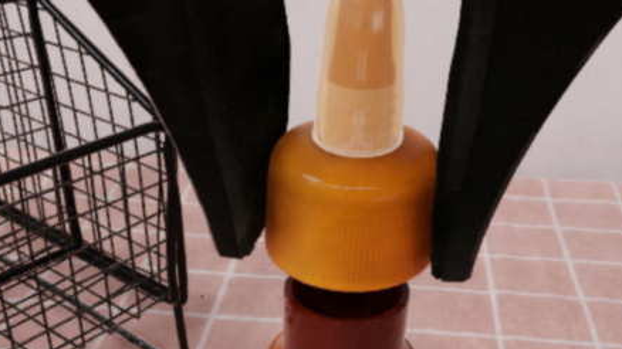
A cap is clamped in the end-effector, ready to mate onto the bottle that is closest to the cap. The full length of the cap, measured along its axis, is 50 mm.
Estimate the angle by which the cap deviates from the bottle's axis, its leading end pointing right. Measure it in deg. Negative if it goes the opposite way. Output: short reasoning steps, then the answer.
Leading end at (350, 242)
30 mm back along its center line: (357, 91)
If it were straight, that would be at (357, 88)
The difference has a component of 0.7 px left
At about 5.98 px/mm, that's 0.7 / 5.98 = 0.1 mm
Its rear end leans asin(0.1 / 30) = 0° that way
Answer: 0
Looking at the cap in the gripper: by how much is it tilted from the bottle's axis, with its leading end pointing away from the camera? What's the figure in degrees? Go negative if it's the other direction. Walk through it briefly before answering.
If it were straight, the cap would be seen about 60° from end-on
It's seen about 57° from end-on
Its rear end leans 60 - 57 = 3° closer to the camera, so its leading end points farther from the camera
Answer: 3
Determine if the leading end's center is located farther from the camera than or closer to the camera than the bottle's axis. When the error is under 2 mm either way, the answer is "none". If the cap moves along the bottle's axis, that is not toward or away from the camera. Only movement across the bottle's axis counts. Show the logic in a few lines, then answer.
Leading end at (350, 242), bottle at (347, 286)
Gap along the axis ≈ 10.0 mm
Pushed straight on, it lands at (348, 286)
Its miss has a component of 0.1 px farther from the camera
Scale that way ≈ 2.82 px/mm
Offset = 0.1 / 2.82 = 0.0 mm
Answer: none
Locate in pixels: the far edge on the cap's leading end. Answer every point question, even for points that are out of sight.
(352, 199)
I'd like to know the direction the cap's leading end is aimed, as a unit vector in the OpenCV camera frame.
[-0.03, 0.82, 0.57]
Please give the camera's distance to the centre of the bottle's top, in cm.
14.7 cm
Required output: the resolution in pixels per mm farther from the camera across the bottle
2.8
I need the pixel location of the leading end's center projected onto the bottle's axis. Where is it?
(349, 242)
